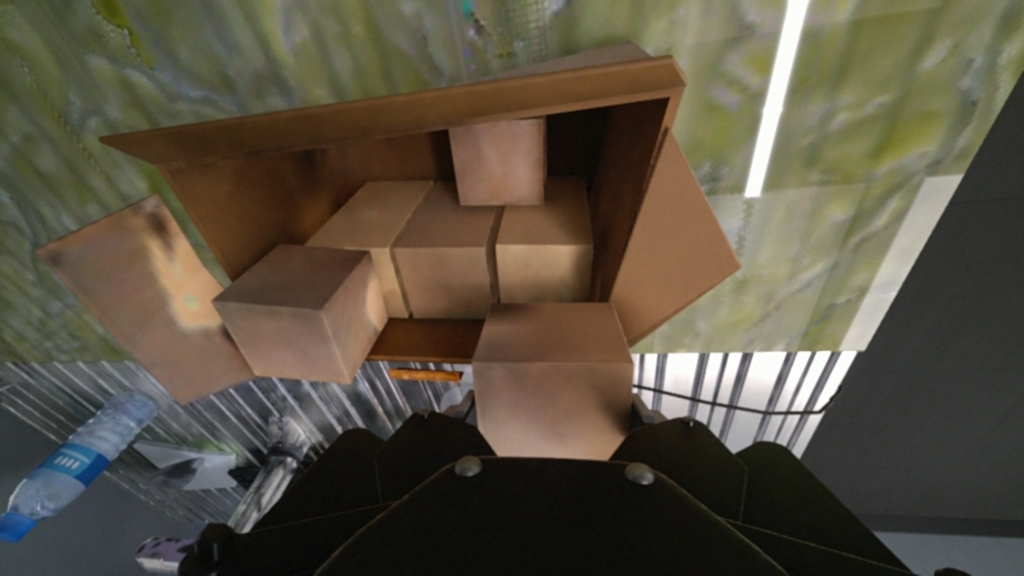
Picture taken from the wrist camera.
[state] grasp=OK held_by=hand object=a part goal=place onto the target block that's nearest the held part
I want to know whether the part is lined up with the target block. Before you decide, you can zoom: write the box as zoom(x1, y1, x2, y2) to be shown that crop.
zoom(320, 176, 720, 576)
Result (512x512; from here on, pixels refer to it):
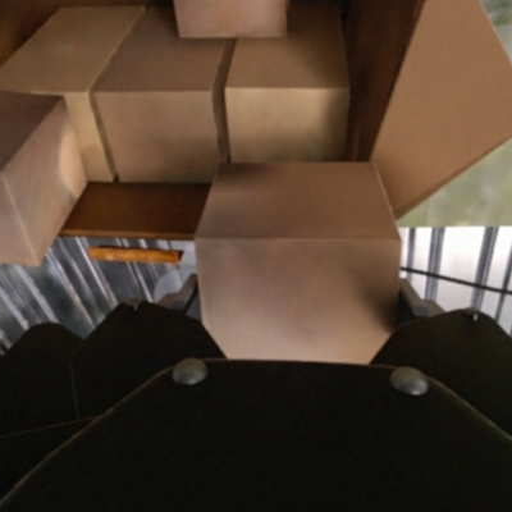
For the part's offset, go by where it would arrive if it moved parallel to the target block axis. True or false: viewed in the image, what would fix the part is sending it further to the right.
False
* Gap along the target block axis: 47.0 mm
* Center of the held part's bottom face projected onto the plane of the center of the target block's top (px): (297, 154)
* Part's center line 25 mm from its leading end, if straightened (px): (294, 274)
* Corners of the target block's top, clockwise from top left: (224, 87), (349, 89), (340, 184), (232, 180)
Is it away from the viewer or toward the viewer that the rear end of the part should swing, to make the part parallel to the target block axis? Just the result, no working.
Away
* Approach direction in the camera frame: [0.10, -0.61, 0.79]
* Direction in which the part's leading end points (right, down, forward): [0.09, -0.38, 0.92]
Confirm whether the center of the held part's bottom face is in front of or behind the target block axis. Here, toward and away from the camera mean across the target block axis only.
Behind
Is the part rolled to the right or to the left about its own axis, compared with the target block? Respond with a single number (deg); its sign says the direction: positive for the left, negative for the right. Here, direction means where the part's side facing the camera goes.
2
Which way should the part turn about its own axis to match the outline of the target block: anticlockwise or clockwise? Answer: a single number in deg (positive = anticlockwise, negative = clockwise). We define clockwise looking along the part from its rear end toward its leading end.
-2
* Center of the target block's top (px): (285, 138)
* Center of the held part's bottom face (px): (296, 225)
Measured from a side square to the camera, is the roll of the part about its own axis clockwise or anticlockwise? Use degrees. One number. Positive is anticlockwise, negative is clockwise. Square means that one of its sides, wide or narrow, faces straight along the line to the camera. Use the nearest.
0
